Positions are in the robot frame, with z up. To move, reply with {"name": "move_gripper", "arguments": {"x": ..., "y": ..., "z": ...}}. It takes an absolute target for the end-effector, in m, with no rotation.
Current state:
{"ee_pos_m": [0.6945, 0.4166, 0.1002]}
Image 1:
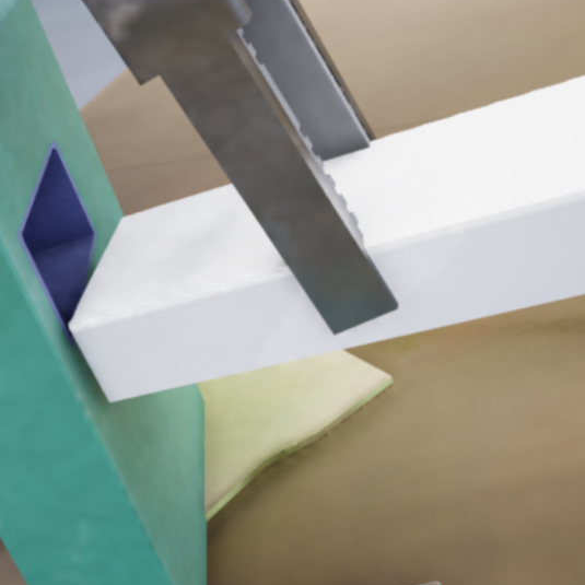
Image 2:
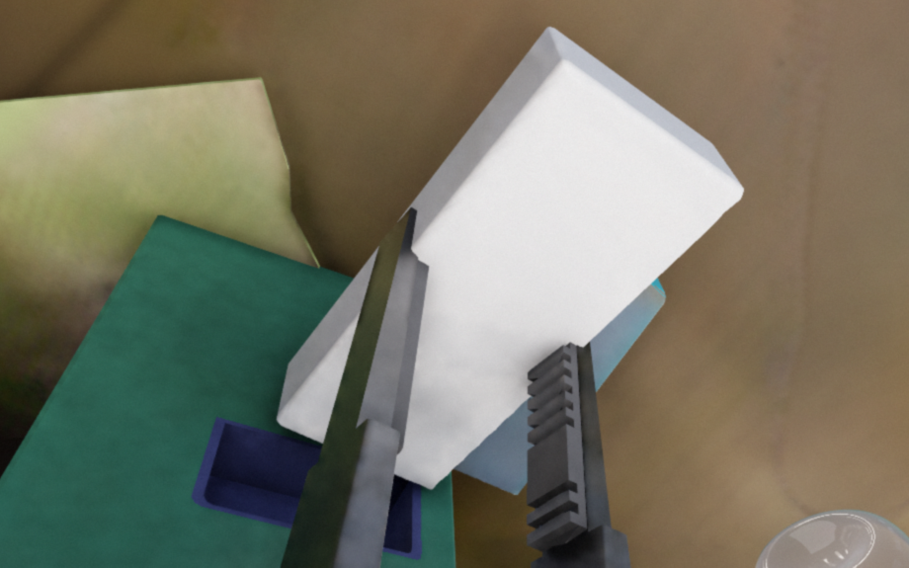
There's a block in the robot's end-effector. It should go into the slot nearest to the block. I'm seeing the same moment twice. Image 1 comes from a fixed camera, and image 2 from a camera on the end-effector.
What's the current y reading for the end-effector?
0.4166 m
